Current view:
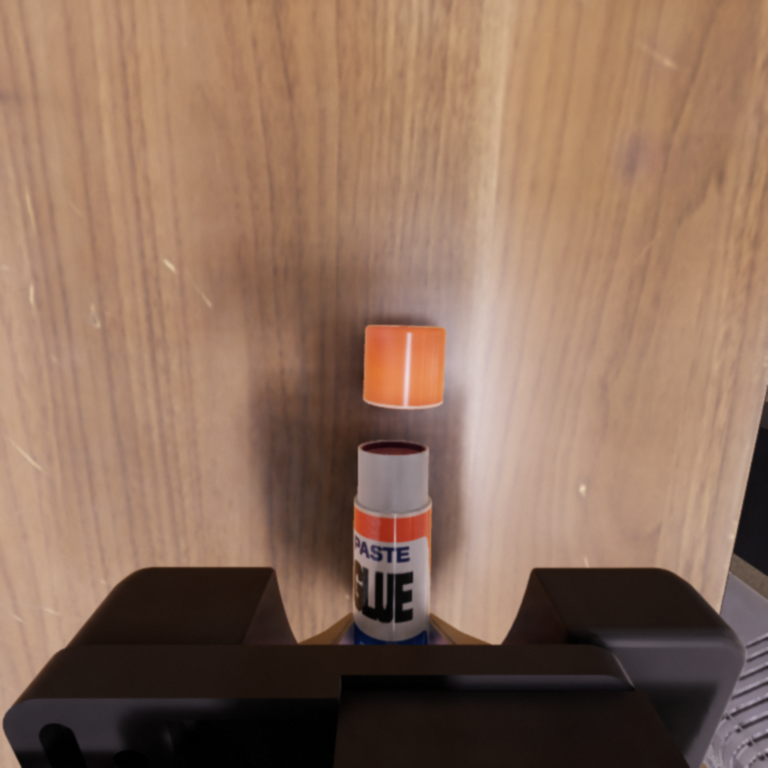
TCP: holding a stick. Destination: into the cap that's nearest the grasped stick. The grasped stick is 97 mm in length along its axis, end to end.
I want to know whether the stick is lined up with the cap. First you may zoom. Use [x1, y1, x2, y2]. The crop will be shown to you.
[200, 270, 610, 680]
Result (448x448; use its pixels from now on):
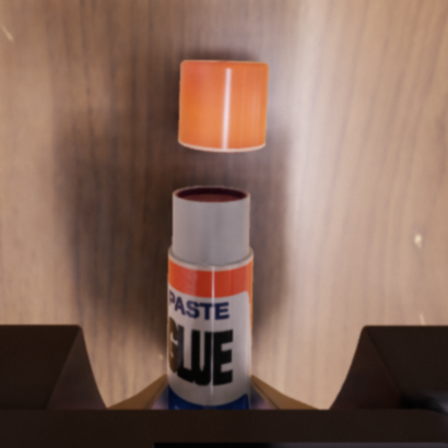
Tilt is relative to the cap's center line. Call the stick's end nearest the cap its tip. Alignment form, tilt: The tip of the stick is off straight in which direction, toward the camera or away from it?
The tip is off straight by 6° away from the camera.
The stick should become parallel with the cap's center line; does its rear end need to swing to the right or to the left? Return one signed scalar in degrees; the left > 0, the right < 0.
1
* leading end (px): (211, 193)
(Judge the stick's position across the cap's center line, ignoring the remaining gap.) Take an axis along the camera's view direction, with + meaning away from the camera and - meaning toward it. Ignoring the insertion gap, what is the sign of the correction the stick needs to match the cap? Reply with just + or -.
+
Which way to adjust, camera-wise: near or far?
Far.
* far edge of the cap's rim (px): (221, 134)
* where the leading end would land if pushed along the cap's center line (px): (212, 144)
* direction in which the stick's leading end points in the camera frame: [0.01, -1.00, -0.06]
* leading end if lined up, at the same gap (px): (219, 189)
